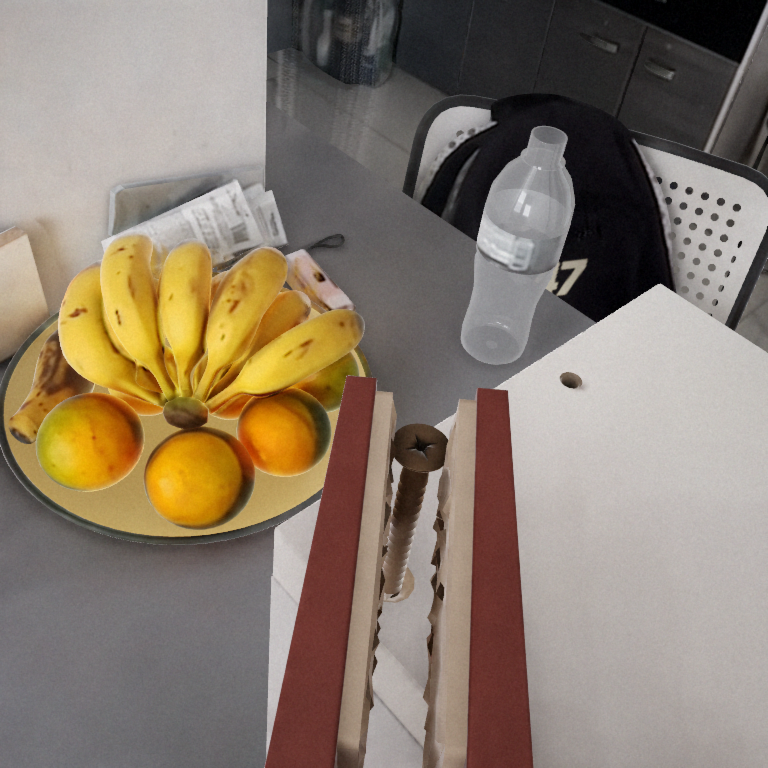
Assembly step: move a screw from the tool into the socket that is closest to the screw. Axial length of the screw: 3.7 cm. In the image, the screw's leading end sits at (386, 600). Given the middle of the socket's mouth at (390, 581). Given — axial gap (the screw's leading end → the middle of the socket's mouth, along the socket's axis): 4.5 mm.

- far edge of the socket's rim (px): (394, 563)
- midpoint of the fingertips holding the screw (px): (419, 440)
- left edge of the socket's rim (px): (370, 576)
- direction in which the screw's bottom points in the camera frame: [-0.11, 0.69, 0.72]
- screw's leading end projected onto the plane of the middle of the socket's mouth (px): (383, 615)
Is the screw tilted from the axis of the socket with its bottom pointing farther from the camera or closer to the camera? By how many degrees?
0°
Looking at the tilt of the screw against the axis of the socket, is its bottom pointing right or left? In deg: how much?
0°
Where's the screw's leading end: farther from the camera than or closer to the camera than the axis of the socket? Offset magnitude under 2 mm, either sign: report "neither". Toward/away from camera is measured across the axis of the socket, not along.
closer
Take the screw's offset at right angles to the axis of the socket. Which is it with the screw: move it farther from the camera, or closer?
Move it farther from the camera, 6 mm.
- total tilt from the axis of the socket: 0°
